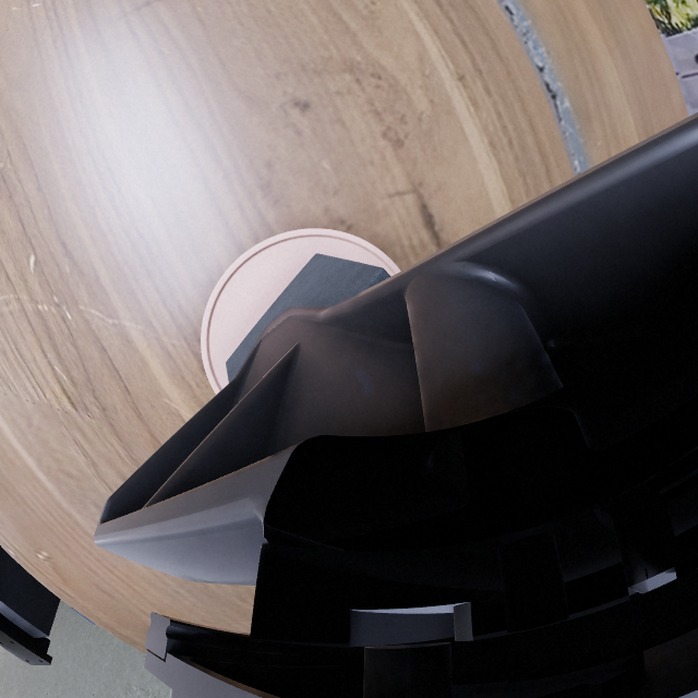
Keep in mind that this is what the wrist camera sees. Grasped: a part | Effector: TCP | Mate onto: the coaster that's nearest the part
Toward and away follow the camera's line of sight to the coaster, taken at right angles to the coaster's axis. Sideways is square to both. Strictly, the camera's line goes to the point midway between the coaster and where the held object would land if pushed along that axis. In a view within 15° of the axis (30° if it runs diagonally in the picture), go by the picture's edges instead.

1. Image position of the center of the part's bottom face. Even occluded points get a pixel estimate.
[318, 347]
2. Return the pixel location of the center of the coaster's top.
[315, 344]
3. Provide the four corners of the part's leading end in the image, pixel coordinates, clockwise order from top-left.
[316, 251], [400, 333], [321, 427], [223, 363]
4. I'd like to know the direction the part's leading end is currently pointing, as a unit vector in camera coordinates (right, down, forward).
[-0.38, -0.32, 0.87]
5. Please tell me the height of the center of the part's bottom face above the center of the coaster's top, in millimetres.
7.2
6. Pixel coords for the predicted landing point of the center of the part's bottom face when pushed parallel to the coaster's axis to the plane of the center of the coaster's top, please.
[315, 342]
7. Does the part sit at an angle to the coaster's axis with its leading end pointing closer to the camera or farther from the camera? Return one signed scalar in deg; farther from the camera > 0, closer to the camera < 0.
-6
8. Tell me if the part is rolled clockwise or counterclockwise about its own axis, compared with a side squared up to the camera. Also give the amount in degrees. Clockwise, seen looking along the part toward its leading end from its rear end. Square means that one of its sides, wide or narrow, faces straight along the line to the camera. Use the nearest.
7° counterclockwise
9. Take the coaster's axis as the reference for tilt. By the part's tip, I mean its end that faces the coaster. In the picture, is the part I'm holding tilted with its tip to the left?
Yes
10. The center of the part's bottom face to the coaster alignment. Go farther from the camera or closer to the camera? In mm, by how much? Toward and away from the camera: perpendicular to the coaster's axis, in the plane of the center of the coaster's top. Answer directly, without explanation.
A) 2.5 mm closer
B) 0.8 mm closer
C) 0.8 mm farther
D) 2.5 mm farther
C
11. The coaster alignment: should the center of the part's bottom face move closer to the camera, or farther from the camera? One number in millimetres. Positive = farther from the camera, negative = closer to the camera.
0.8
